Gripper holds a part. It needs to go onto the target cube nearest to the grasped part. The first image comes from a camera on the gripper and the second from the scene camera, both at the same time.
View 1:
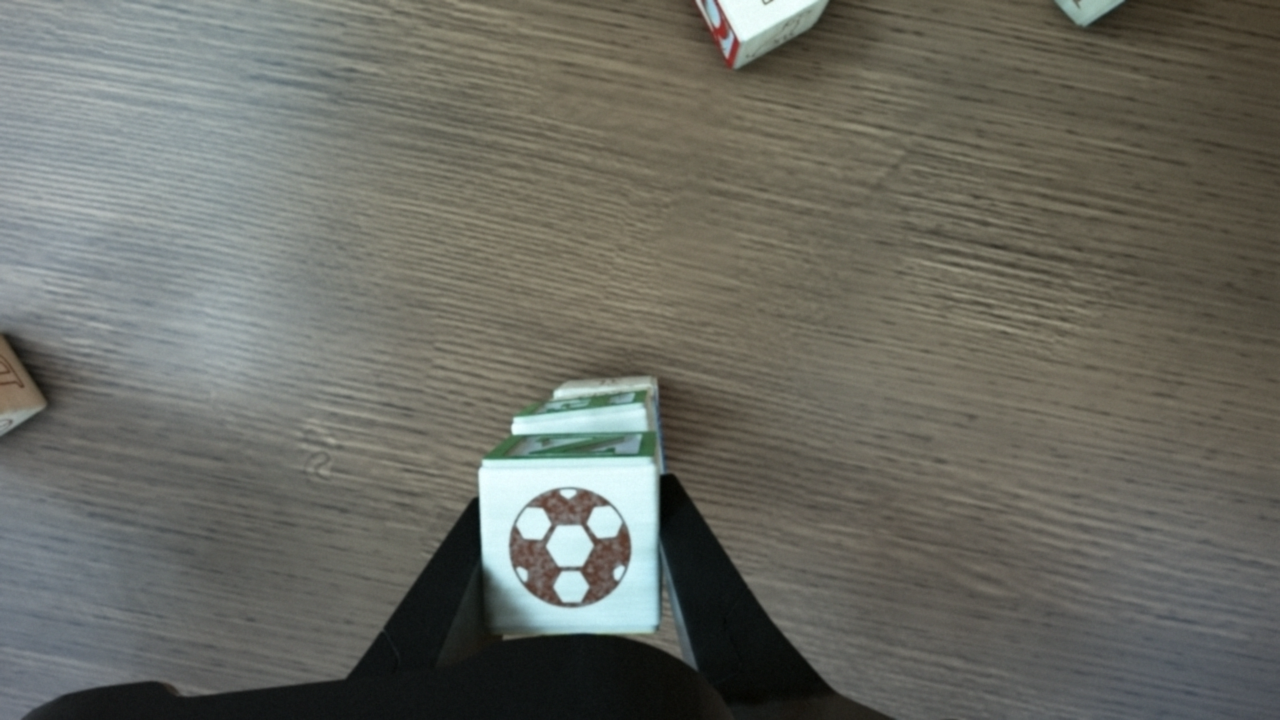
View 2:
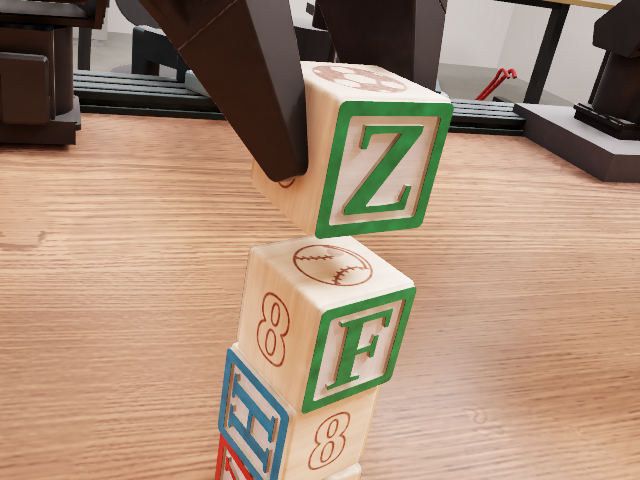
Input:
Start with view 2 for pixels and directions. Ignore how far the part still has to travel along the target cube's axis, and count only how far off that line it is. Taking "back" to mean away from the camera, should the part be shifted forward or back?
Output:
forward

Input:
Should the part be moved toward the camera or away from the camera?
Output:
toward the camera

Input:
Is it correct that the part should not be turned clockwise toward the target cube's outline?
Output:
Yes

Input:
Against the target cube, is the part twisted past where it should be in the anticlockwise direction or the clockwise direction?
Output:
clockwise

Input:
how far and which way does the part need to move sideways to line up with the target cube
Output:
3 mm right

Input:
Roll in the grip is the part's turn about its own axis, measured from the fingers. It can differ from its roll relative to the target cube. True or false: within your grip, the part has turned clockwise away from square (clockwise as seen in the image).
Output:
True

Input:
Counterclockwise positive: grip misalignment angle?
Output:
-6°
